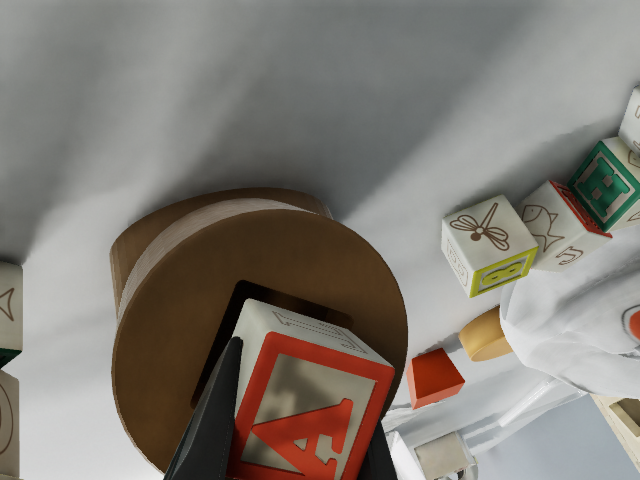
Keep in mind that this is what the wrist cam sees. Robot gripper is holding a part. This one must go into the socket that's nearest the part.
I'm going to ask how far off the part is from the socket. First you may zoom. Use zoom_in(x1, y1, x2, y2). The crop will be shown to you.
zoom_in(130, 150, 460, 480)
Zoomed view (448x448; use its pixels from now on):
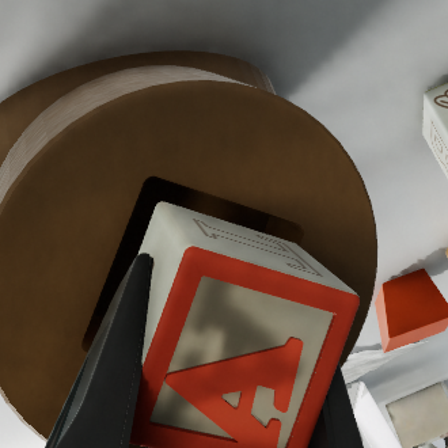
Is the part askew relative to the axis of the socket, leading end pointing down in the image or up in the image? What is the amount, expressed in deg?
Down, 4°
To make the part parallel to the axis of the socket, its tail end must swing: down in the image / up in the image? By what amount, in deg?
Down, 4°
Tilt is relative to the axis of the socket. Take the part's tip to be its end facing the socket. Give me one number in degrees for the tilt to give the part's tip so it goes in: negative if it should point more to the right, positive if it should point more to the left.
+3°
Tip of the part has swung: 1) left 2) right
2
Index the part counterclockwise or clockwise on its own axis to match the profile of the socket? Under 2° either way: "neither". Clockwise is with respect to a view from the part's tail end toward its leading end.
neither
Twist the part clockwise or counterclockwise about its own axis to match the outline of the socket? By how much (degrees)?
Clockwise, 1°
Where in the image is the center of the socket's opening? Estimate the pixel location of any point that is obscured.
(198, 285)
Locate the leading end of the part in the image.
(203, 295)
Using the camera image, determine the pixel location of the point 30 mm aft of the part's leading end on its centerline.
(246, 365)
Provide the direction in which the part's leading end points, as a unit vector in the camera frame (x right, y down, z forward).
[-0.29, -0.10, 0.95]
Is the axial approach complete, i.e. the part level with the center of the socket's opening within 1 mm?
No
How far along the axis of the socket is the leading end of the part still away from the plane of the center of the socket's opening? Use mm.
4.8 mm
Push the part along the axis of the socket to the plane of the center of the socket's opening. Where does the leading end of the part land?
(197, 285)
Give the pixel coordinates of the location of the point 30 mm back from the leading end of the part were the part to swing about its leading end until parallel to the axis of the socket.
(256, 376)
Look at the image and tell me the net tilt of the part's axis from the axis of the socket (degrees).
5°
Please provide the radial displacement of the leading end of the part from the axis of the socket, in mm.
0.2 mm
